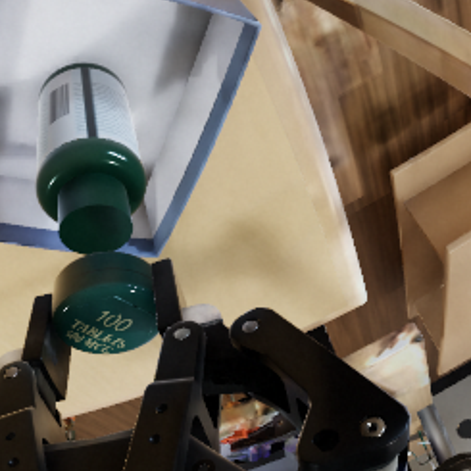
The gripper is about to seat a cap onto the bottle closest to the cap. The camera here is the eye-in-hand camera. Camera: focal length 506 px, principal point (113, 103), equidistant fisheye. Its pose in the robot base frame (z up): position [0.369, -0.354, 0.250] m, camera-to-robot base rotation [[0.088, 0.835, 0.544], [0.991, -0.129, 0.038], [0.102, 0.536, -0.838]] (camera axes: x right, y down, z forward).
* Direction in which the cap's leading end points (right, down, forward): [-0.09, -0.46, 0.89]
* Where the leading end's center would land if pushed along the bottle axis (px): (99, 229)
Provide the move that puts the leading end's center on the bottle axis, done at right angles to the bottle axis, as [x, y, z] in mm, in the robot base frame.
[0.8, -1.7, 0.0]
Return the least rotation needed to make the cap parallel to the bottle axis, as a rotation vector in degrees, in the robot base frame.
[0, 5, 0]
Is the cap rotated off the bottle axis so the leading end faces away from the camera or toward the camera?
Away
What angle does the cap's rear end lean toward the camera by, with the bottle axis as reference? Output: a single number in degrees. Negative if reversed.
5
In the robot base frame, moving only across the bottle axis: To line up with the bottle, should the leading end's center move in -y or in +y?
-y
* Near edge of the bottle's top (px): (92, 204)
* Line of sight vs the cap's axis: 48°
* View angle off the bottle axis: 47°
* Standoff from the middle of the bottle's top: 30 mm
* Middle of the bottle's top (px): (95, 231)
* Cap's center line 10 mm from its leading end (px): (108, 308)
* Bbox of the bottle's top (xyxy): [58, 204, 133, 255]
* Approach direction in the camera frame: [-0.10, -0.54, 0.84]
